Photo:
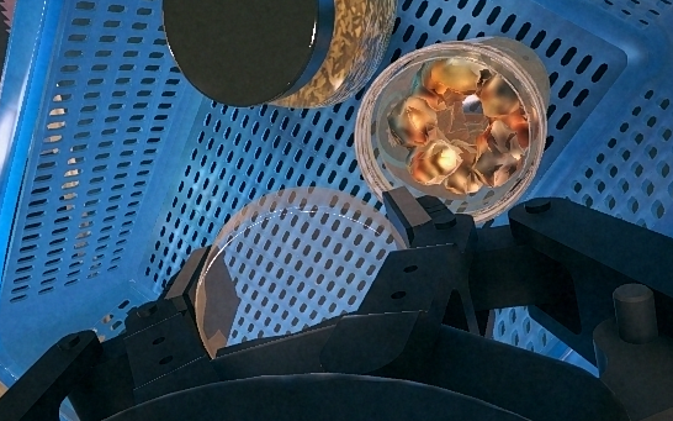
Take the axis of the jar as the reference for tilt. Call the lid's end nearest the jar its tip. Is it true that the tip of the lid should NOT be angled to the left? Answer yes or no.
yes
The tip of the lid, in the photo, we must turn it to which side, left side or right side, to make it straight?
right
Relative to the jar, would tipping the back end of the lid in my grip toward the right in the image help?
No
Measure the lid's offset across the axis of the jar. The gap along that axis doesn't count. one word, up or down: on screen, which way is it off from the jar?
down
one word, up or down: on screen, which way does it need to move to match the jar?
up
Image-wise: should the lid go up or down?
Up
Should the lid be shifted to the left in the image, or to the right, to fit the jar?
It should be shifted to the right.
